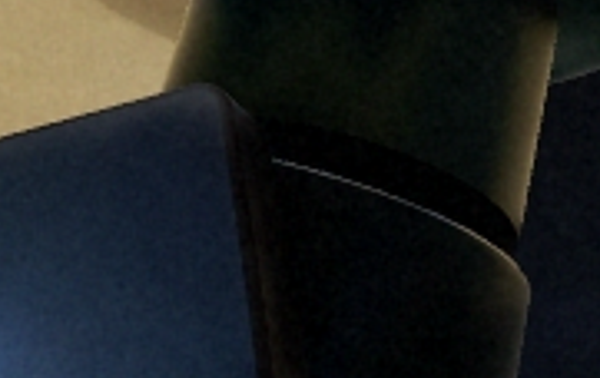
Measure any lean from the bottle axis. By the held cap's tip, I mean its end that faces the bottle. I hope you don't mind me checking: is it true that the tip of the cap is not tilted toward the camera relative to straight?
No
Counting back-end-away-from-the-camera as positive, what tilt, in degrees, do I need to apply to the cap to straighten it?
-3.8 degrees
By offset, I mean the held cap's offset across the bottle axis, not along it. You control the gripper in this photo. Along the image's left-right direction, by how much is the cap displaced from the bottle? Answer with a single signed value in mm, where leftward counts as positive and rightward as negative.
+3 mm
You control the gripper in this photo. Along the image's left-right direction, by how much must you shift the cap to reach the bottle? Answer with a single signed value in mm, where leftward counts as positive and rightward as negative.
-3 mm
